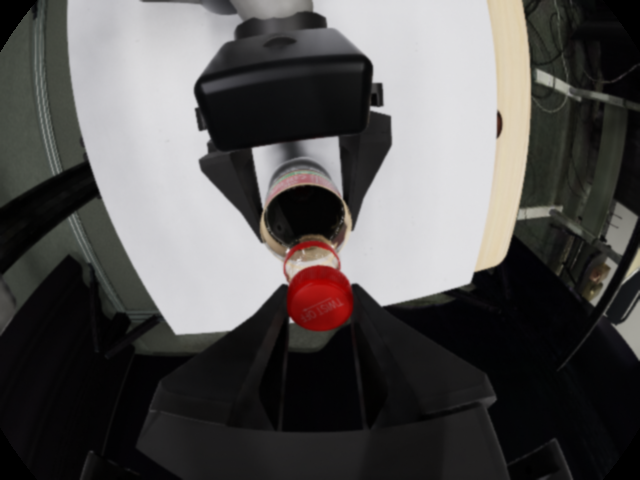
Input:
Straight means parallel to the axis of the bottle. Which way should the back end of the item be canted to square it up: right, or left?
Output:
It should be canted right.

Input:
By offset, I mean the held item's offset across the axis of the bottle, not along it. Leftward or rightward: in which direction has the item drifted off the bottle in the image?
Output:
Rightward

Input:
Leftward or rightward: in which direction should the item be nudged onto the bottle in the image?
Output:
Leftward

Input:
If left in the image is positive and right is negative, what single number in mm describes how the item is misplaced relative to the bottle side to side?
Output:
-2 mm

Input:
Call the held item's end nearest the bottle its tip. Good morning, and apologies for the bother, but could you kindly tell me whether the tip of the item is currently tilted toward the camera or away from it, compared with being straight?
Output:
Away
